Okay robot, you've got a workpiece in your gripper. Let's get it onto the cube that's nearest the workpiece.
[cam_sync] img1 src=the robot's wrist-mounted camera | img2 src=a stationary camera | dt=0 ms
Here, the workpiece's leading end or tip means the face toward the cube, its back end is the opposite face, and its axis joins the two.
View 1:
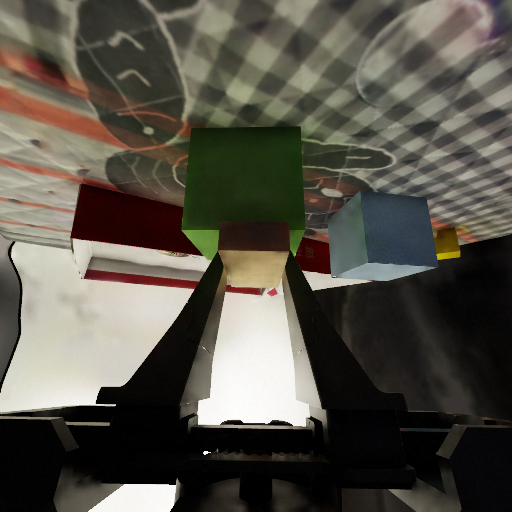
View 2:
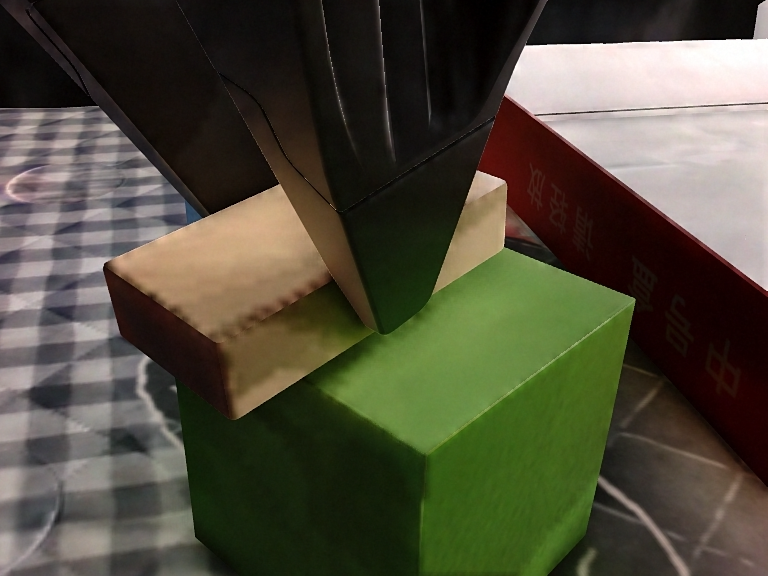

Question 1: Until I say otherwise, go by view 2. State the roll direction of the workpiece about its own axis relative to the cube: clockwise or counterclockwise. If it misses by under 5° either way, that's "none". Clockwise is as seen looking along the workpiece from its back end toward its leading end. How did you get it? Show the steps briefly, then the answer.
Across its leading end, its midline runs from (171, 378) to (443, 223)
Matched to the cube, that would run from (174, 380) to (439, 221)
So it's rolled about 2° clockwise
So: none

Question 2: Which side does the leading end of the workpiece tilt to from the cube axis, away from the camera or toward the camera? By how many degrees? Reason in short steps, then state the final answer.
If it were straight, the workpiece would be seen about 60° from end-on
It's seen about 56° from end-on
Its back end leans 60 - 56 = 4° toward the camera, so its leading end points away from the camera
So: away, 4°

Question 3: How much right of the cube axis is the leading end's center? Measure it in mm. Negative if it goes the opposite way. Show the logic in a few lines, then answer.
Leading end at (325, 290), cube at (403, 294)
Gap along the axis ≈ 4.4 mm
Pushed straight on, it lands at (325, 312)
Its miss has a component of 77.7 px left
Scale that way ≈ 5.72 px/mm
Offset = 77.7 / 5.72 = 13.6 mm
So: -13.6

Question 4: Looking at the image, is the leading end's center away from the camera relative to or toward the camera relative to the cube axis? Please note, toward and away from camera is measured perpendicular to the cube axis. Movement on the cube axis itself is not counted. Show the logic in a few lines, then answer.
View 2: leading end at (325, 290), cube at (403, 294)
View 1: leading end at (254, 248), cube at (247, 248)
Let g be the gap along the axis, d the offset away from view 2's camera, and s the offset to the right in view 2
s ≈ -13.6 mm
In view 2 it looks 0.0 mm out along the axis: 0.86 g + 0.51 d + 0.03 s = 0.0
In view 1 it looks 4.2 mm across the axis (right is positive): 0.74 d - 0.68 s = 4.2
Solving: g = 4.5 mm, d = -6.8 mm
So: toward
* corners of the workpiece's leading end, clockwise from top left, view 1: (219, 220), (289, 221), (278, 267), (232, 266)
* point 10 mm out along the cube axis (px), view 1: (246, 264)
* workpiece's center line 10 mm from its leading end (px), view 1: (254, 266)
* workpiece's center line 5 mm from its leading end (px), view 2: (322, 265)
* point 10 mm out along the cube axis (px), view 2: (405, 244)
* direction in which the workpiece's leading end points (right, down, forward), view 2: [0.03, 0.83, 0.56]
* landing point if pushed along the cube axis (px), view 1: (255, 240)

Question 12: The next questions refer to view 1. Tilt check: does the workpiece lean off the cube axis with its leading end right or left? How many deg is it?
0°

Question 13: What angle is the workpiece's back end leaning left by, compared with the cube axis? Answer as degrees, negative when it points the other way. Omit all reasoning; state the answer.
0
